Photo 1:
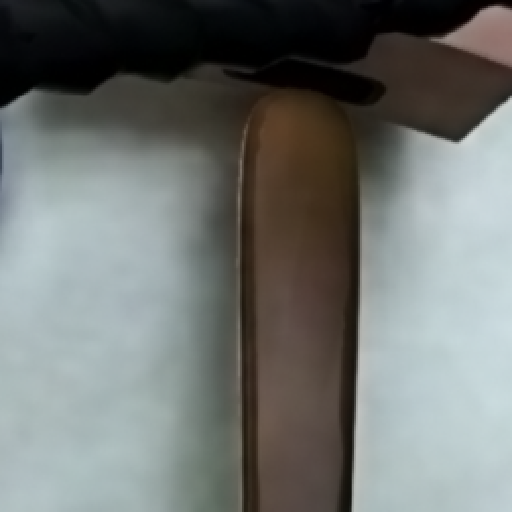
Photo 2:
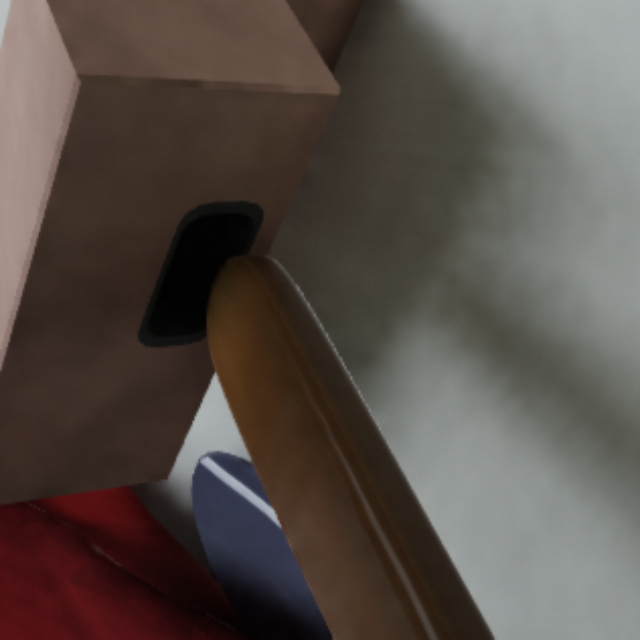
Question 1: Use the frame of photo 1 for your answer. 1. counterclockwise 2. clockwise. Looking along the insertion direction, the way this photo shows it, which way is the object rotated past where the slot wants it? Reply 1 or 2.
1
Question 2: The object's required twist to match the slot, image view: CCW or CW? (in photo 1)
CW
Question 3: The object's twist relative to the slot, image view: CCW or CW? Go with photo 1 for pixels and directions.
CCW
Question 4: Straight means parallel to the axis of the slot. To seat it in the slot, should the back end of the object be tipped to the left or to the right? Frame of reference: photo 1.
left
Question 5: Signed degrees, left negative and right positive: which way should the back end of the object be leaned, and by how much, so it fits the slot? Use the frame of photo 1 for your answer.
-4°
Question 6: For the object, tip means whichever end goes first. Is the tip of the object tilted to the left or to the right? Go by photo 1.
The tip is tilted to the left.
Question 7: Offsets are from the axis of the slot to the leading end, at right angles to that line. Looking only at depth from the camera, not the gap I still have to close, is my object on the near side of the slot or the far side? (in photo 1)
It's on the far side.
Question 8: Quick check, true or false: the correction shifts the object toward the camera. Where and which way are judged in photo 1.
True
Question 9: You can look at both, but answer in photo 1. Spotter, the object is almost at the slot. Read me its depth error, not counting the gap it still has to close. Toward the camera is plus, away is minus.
-4 mm
